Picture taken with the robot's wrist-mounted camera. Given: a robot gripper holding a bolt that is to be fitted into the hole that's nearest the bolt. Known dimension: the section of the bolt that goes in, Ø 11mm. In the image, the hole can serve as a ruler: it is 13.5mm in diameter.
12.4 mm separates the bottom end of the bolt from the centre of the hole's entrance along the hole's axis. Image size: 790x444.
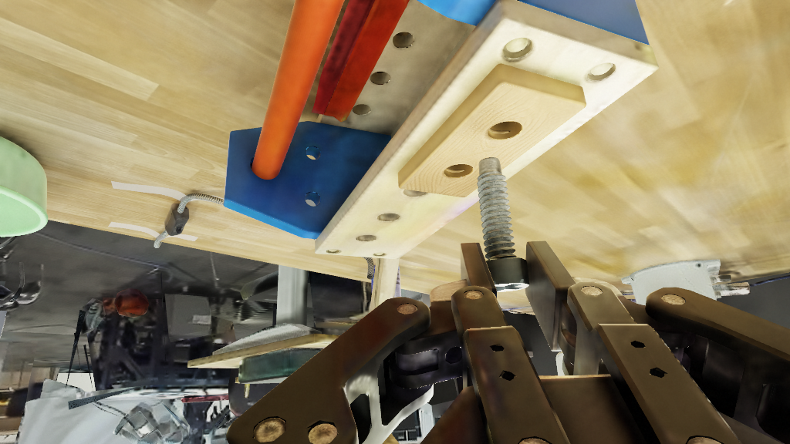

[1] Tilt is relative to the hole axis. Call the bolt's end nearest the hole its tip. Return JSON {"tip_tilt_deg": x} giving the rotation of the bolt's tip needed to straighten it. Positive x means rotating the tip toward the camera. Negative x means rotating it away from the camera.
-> {"tip_tilt_deg": -3}
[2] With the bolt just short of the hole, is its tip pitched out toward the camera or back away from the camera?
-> Out toward the camera
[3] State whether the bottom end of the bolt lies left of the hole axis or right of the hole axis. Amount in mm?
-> 8.0 mm left
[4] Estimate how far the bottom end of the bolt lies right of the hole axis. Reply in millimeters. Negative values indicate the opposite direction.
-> -8.0
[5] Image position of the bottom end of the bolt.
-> [488, 161]
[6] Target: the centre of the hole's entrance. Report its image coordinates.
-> [504, 131]
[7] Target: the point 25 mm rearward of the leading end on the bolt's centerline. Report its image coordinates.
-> [496, 220]
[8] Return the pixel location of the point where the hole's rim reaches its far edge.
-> [505, 139]
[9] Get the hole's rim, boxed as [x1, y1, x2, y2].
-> [488, 121, 522, 139]
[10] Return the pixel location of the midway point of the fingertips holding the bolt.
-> [502, 266]
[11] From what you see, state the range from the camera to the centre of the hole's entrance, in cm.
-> 19.6 cm
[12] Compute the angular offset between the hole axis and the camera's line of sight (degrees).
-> 59
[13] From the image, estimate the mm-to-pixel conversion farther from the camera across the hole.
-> 1.3
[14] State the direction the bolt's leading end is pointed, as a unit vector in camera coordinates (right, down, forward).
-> [-0.05, -0.95, 0.31]
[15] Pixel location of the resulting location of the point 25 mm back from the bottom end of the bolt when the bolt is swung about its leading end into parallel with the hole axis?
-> [497, 219]
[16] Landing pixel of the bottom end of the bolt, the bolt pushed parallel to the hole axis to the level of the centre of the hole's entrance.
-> [485, 134]
